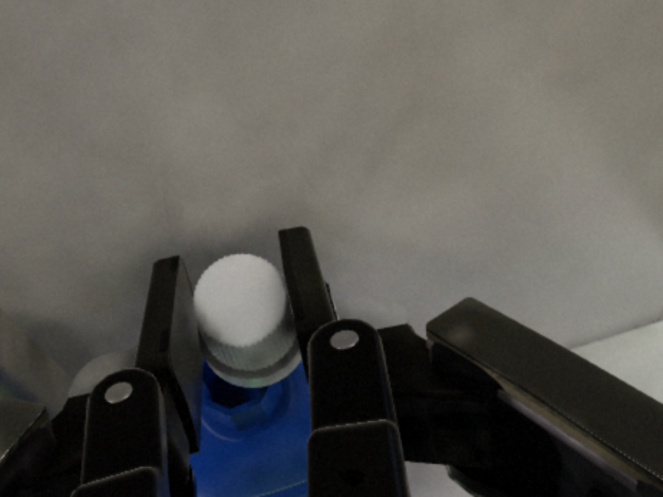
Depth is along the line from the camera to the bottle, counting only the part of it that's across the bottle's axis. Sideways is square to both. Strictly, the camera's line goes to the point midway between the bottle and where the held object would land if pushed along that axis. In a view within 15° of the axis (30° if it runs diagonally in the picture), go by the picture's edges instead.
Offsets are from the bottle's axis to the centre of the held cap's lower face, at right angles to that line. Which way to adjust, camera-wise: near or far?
Near.
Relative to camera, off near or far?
Far
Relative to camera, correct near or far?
Near
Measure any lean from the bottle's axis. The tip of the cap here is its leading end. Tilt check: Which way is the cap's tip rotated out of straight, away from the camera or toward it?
The tip is rotated 9° away from the camera.
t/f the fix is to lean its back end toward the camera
false
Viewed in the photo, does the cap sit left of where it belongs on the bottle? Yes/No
No
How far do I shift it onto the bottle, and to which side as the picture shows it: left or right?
8.5 mm to the left
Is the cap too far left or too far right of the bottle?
right
